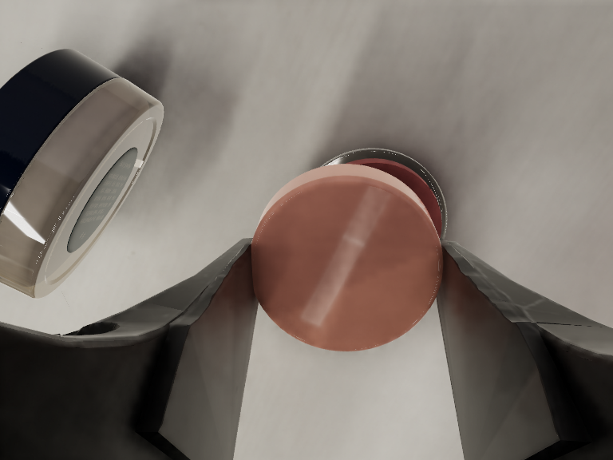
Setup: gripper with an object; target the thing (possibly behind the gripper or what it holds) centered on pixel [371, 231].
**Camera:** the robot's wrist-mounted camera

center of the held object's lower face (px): [344, 252]
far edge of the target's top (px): [386, 292]
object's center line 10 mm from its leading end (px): [344, 266]
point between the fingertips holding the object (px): [344, 234]
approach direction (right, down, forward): [0.00, -0.37, 0.93]
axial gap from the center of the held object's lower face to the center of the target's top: 17 mm
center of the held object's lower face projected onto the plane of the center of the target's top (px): [340, 231]
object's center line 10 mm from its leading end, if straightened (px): [347, 266]
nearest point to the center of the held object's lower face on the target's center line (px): [378, 252]
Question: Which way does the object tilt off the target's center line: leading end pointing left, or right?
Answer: right
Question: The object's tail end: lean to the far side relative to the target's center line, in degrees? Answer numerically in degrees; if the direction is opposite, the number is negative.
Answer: -1
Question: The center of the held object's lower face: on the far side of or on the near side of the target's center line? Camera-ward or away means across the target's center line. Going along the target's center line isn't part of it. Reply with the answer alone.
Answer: near side
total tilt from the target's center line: 4°
